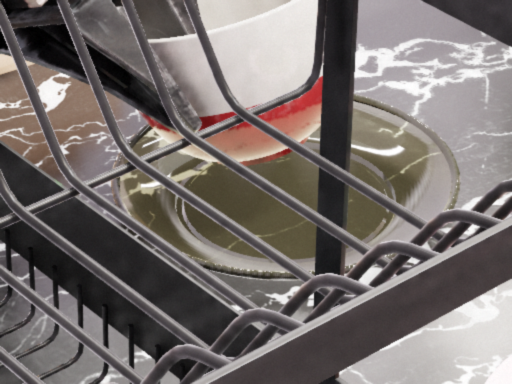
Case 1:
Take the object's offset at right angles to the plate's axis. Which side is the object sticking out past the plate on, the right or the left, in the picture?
left
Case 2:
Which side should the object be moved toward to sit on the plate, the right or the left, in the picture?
right
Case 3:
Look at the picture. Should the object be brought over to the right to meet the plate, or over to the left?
right
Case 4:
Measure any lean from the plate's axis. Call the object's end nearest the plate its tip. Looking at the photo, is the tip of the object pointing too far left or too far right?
It's pointing too far right.
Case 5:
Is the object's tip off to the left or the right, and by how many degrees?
The right, 14.6°
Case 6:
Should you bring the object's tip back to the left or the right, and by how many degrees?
The left, 14.6°
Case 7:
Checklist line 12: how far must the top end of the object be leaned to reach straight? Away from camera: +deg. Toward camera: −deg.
-9.9°
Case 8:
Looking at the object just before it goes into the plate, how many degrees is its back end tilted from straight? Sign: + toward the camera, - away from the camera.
-9.9°
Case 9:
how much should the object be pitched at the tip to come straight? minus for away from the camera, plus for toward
-9.9°
